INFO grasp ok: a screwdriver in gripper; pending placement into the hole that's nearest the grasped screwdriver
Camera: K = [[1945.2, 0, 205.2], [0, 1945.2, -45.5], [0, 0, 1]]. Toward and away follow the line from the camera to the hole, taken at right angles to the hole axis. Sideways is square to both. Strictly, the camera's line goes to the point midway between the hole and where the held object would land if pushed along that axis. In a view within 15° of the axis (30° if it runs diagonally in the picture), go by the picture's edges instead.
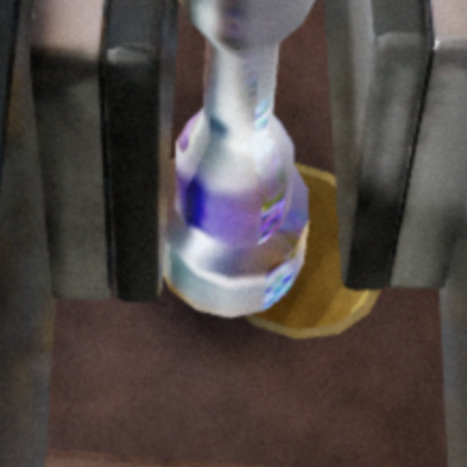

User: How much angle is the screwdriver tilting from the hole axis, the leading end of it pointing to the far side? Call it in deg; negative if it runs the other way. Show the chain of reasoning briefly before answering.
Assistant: Leading end at (229,247)
20 mm back along its center line: (236,108)
If it were straight, that would be at (307,104)
The difference has a component of 35.1 px to the near side
At about 13.39 px/mm, that's 35.1 / 13.39 = 2.6 mm
Its back end leans asin(2.6 / 20) = 7° that way, so its leading end points to the far side
=> 7

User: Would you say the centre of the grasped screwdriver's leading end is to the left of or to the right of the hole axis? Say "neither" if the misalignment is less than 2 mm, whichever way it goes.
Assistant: left

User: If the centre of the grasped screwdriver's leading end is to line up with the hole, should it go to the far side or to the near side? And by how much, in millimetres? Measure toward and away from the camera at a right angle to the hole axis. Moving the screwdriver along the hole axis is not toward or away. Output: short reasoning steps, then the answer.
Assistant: Leading end at (229,247), hole at (293,246)
Gap along the axis ≈ 4.2 mm
Pushed straight in, it lands at (215,272)
Its miss has a component of 62.2 px to the near side
Scale that way ≈ 12.01 px/mm
Offset = 62.2 / 12.01 = 5.2 mm
=> 5.2 mm to the far side
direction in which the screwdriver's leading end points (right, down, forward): [-0.01, 0.55, 0.83]
